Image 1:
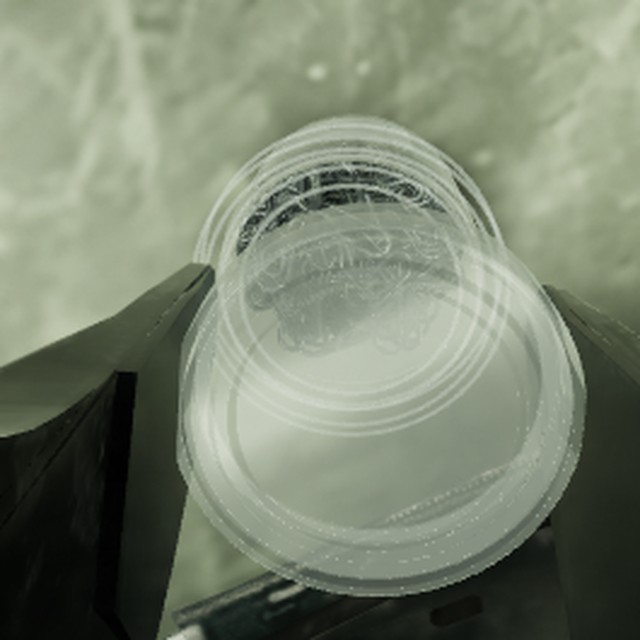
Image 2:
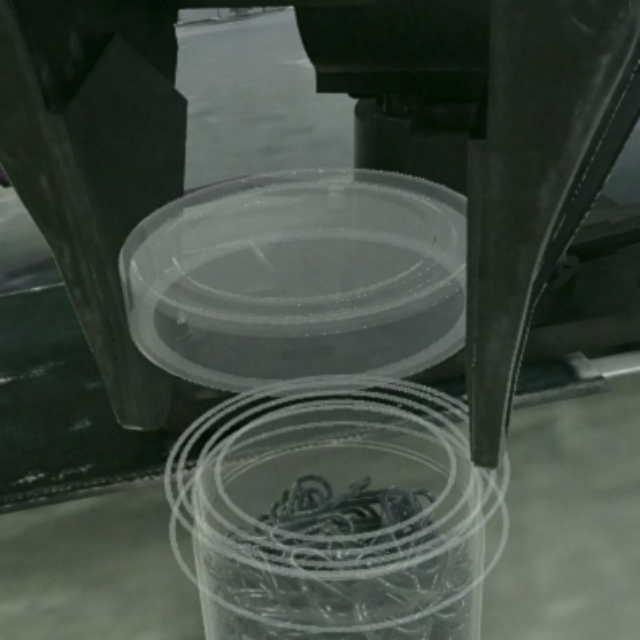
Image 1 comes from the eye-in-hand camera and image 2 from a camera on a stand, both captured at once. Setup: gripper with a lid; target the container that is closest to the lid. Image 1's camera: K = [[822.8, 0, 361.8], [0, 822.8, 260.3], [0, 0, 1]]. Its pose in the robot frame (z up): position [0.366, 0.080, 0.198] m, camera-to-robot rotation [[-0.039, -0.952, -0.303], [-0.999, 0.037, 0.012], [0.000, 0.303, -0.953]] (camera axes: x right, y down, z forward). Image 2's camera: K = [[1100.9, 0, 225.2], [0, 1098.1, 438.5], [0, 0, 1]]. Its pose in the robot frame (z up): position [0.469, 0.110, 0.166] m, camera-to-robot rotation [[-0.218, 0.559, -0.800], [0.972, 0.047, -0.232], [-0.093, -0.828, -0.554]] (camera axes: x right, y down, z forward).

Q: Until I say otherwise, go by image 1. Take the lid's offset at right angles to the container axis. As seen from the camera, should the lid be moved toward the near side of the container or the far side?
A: near

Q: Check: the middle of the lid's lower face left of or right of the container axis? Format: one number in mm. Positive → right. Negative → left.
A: 4

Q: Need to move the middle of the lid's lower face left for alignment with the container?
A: yes

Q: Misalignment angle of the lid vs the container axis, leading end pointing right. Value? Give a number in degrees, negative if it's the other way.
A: 0

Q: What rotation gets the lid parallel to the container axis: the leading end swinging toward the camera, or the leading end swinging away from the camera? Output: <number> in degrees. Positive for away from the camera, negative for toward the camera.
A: 0
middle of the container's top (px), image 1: (350, 295)
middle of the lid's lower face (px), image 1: (376, 386)
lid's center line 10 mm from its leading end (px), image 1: (377, 418)
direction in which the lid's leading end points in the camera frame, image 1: [0.00, -0.30, 0.95]
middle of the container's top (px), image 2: (333, 460)
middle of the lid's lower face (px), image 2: (306, 303)
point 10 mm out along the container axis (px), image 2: (331, 412)
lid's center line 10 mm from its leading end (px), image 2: (303, 247)
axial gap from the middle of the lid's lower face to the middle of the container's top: 28 mm
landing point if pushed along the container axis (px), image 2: (314, 443)
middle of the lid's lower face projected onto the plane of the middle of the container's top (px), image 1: (373, 319)

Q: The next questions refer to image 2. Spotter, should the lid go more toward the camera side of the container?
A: Yes
